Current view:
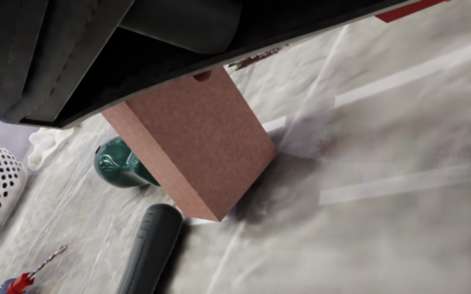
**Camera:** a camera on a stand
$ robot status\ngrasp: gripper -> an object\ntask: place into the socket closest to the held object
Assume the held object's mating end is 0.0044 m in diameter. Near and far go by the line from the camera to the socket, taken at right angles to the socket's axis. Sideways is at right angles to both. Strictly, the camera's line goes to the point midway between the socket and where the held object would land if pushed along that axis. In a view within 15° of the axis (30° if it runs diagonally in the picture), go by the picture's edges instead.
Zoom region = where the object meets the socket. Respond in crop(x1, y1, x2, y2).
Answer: crop(170, 30, 280, 140)
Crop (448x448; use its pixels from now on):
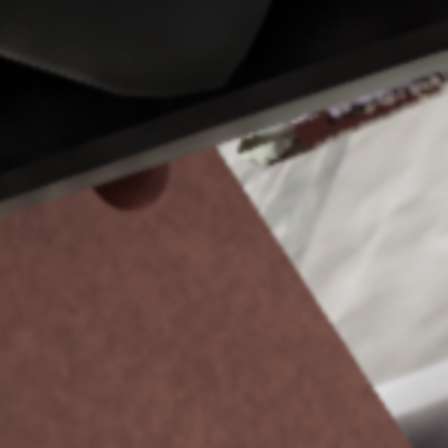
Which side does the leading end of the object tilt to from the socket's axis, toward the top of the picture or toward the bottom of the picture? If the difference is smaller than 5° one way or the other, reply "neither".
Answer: neither
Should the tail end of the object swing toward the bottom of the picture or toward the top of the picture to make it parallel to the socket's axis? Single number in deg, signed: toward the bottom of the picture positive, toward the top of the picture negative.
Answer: 3
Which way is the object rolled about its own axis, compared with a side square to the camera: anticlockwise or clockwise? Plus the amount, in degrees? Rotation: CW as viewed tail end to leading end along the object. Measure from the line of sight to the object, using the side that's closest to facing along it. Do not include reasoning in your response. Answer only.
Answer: Anticlockwise, 15°
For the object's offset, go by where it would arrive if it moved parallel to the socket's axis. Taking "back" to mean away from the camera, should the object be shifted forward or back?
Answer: forward
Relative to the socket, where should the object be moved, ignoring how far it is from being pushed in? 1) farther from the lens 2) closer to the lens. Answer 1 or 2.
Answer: 2
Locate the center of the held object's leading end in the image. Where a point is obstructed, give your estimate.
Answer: (241, 152)
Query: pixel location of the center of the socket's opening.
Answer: (125, 159)
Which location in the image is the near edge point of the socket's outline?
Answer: (84, 174)
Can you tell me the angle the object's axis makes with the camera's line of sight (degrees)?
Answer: 40°
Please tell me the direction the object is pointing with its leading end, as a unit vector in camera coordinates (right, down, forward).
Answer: [-0.60, 0.10, 0.79]
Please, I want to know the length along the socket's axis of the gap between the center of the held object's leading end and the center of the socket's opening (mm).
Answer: 15.6 mm
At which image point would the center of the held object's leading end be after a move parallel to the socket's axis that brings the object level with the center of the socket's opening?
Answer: (144, 186)
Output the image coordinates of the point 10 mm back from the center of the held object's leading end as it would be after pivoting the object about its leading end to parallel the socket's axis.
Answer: (313, 126)
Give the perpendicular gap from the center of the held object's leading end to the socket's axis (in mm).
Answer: 3.1 mm
